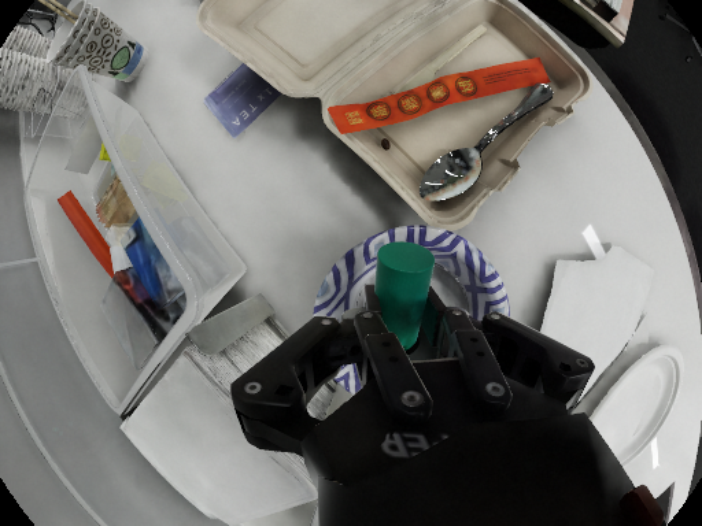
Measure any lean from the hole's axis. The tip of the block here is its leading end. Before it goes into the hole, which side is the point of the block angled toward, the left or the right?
It's angled toward the left.

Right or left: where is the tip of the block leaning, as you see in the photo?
left

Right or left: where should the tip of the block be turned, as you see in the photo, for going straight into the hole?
right

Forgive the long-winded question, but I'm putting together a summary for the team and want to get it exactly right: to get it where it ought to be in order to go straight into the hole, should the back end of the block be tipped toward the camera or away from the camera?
Away
